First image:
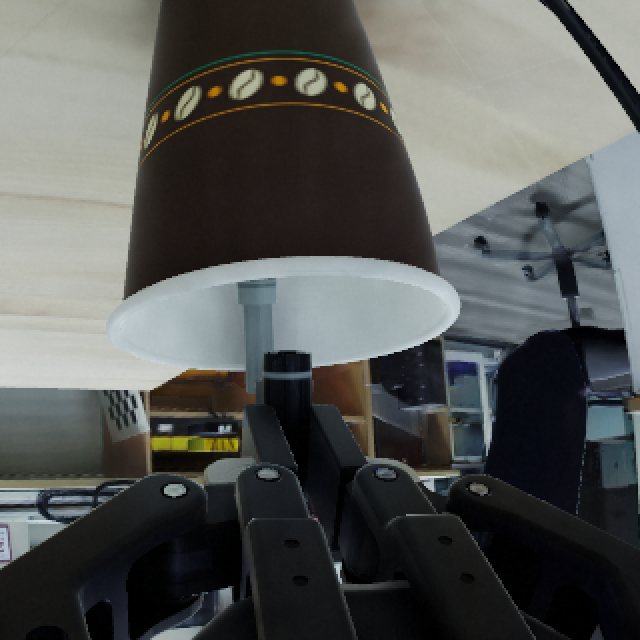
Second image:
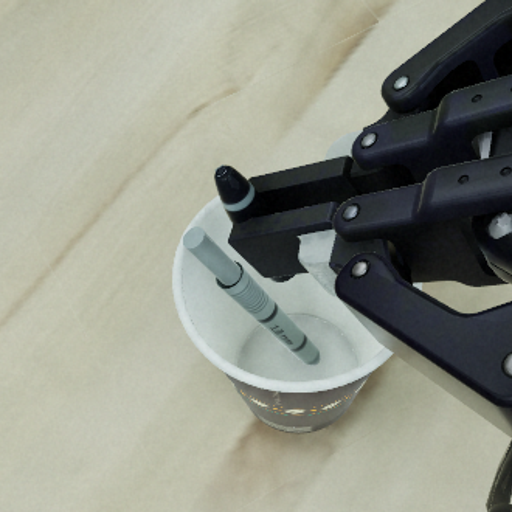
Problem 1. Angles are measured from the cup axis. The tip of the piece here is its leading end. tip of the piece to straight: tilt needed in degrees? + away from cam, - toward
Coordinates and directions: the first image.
+18°

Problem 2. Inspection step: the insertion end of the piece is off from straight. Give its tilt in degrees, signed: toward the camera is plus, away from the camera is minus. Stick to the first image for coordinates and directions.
18°

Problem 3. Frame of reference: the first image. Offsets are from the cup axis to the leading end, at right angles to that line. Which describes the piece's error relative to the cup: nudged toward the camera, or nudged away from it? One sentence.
It's nudged away from the camera.

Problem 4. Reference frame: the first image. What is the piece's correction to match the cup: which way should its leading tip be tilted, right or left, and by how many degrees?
Left, 3 degrees

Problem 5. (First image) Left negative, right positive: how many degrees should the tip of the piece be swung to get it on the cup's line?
-3°

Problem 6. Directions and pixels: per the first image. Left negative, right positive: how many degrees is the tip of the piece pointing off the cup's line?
3°
